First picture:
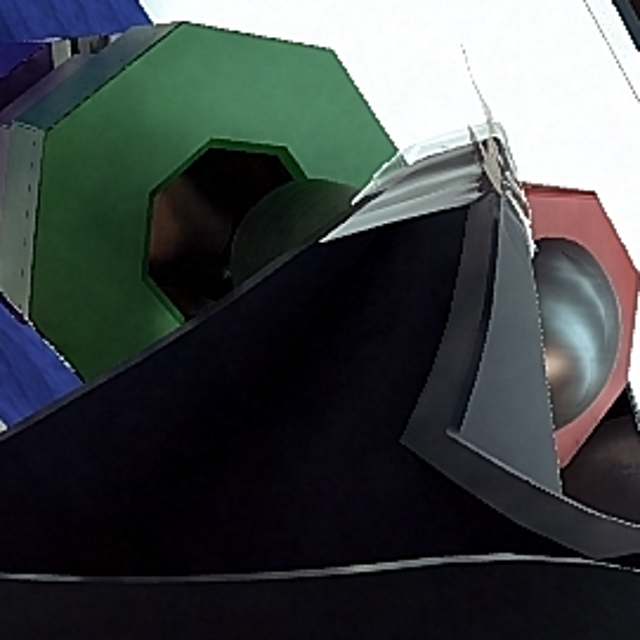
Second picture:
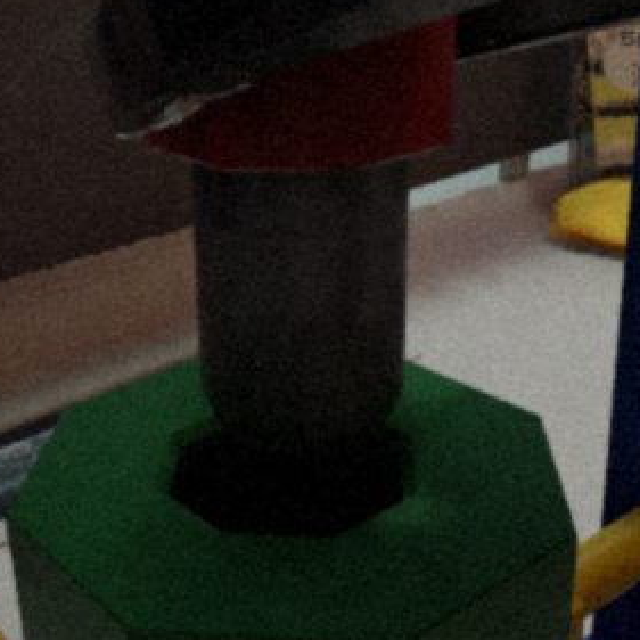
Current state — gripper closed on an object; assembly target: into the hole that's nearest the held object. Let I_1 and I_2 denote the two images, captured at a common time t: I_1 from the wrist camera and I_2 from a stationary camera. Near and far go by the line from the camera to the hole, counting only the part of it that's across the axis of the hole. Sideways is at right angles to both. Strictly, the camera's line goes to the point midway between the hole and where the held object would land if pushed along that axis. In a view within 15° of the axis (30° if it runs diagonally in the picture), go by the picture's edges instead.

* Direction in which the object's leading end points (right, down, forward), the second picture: [0.05, 0.94, 0.35]
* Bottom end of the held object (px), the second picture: (301,415)
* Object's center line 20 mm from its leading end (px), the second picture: (299,266)
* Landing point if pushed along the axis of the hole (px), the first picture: (284,253)
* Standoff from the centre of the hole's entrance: 2 mm
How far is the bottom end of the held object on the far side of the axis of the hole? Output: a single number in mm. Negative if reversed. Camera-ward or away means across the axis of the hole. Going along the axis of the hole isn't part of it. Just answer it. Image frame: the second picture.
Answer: 8
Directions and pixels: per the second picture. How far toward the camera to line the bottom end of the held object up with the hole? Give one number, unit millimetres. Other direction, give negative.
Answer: 8
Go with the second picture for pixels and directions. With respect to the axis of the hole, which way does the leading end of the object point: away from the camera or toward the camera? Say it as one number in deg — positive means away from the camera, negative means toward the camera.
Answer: 1
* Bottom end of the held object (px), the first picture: (292,256)
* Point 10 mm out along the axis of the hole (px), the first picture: (270,252)
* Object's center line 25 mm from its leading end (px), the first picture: (388,290)
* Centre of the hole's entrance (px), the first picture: (238,240)
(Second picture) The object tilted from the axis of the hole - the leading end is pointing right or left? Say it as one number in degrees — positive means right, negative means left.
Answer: -1
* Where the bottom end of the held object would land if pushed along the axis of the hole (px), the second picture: (301,431)
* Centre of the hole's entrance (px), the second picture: (283,463)
